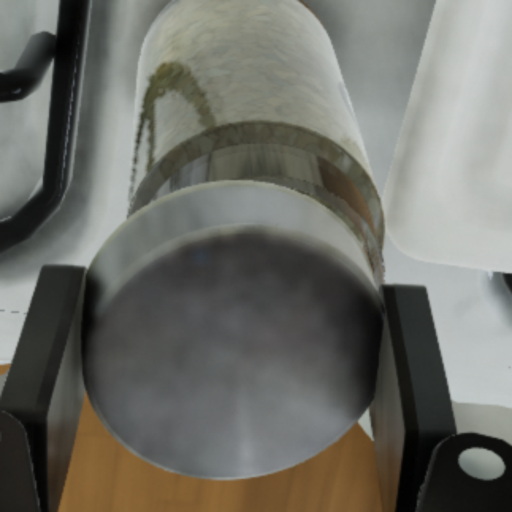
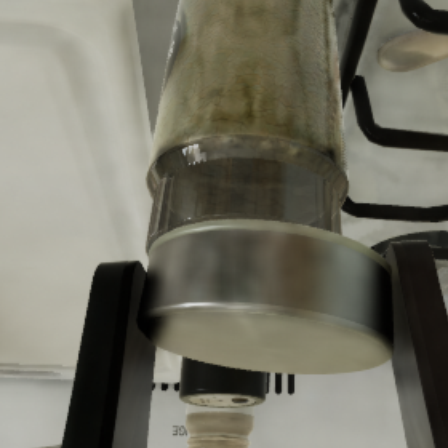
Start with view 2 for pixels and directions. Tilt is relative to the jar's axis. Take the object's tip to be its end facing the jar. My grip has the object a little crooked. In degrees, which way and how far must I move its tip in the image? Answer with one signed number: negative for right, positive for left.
4.3°
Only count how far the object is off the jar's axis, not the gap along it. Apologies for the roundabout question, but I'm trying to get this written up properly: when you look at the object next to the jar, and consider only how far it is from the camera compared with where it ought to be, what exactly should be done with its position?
Move it farther from the camera
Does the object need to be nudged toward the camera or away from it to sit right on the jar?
Away from it
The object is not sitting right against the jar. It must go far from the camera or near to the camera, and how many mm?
Far from the camera, by 3 mm.
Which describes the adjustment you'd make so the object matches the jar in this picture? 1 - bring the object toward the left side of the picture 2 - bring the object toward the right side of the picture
1
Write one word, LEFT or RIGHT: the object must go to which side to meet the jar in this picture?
LEFT
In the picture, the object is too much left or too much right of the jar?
Too much right
